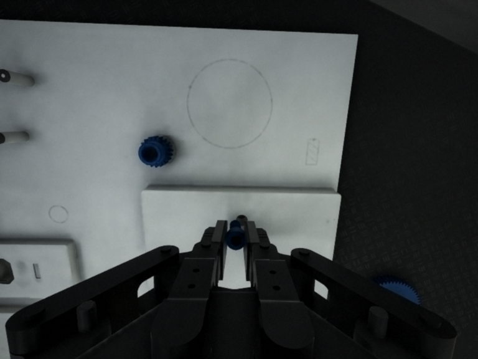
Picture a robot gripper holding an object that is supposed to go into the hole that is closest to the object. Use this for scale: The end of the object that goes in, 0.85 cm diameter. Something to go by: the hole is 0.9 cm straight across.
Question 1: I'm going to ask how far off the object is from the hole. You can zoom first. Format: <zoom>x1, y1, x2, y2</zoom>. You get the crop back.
<zoom>180, 180, 280, 280</zoom>
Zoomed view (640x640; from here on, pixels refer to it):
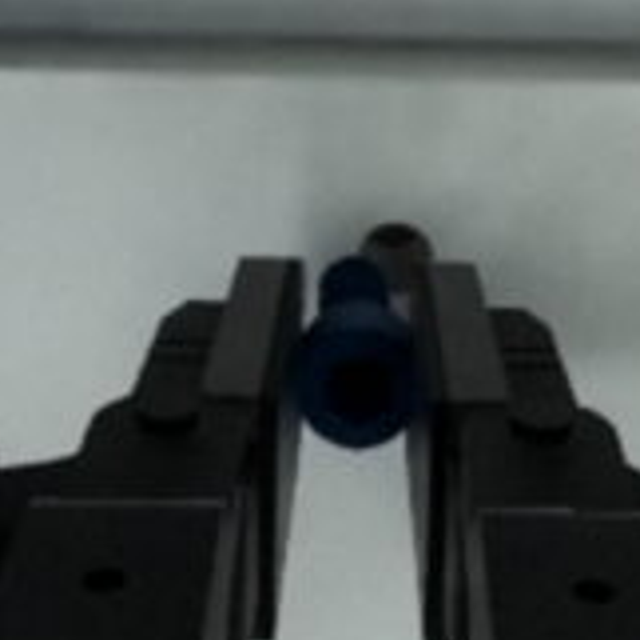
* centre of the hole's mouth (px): [395, 259]
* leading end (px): [353, 288]
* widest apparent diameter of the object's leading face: 70 px
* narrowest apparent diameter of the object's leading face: 67 px
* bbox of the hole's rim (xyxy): [358, 224, 432, 294]
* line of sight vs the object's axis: 20°
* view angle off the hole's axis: 24°
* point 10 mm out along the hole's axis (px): [398, 296]
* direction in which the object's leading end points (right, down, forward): [-0.04, -0.15, 0.99]
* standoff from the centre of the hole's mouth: 2.3 mm
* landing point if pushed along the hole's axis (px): [352, 279]

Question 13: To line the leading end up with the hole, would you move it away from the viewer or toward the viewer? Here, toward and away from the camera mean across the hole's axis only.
toward

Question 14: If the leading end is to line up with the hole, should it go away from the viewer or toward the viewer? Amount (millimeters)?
toward, 2.3 mm

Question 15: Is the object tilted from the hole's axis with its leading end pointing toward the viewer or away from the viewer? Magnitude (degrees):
away, 5°

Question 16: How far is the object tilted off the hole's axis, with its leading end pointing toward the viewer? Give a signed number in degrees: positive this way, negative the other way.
-5

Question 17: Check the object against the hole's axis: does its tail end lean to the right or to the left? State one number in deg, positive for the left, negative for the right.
-1
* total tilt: 5°
